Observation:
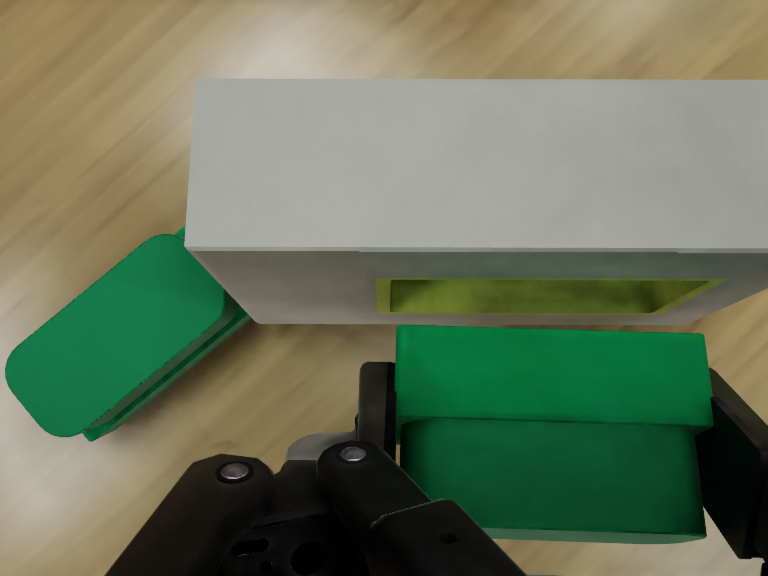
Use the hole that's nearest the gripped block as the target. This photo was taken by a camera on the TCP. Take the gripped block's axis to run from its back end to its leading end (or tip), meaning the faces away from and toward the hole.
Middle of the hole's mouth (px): x=534, y=298
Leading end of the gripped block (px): x=536, y=351
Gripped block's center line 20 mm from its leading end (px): x=540, y=441
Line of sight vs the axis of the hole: 77.9°
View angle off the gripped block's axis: 72.4°
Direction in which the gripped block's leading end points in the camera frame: [0.03, -0.92, 0.38]
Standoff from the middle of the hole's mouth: 13.2 mm
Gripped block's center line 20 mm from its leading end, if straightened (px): x=540, y=443
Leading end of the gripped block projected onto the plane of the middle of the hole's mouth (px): x=534, y=293
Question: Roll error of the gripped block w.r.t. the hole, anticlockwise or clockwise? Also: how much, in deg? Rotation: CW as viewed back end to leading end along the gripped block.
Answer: 0.6° anticlockwise
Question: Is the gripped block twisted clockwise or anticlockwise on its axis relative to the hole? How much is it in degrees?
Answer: 0.6° anticlockwise
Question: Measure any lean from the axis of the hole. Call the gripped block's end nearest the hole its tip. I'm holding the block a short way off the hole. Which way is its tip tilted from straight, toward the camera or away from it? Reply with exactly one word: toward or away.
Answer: away
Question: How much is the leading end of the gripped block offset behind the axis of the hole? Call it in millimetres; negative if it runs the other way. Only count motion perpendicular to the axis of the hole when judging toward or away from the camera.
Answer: -4.5
